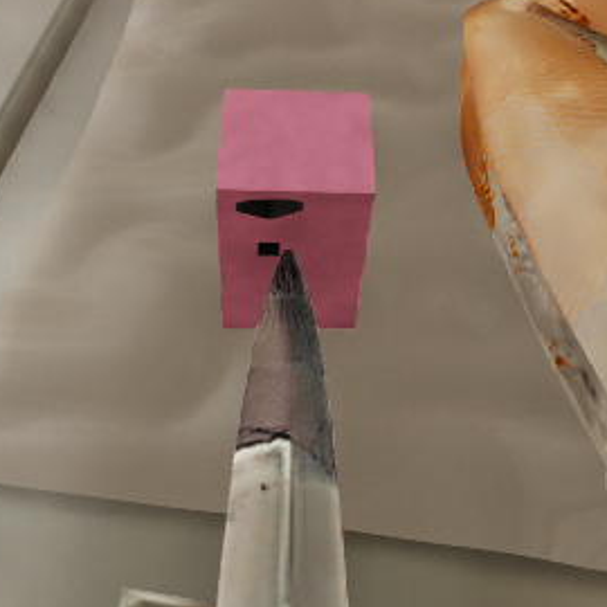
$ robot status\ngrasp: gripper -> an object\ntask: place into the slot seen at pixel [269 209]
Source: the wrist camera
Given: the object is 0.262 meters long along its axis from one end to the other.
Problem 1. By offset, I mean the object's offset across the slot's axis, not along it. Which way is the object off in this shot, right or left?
It's off to the right.
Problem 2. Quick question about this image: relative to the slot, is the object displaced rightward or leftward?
It's displaced rightward.
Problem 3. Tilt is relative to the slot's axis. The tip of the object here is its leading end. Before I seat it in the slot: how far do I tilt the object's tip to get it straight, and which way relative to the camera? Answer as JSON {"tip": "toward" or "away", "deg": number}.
{"tip": "toward", "deg": 21}
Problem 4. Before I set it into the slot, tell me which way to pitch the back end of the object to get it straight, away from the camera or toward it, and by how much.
Away from the camera by 21°
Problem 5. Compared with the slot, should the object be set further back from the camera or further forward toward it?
Further forward
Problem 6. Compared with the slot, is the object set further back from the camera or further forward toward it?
Further back
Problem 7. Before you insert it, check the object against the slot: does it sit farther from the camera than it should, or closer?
Farther
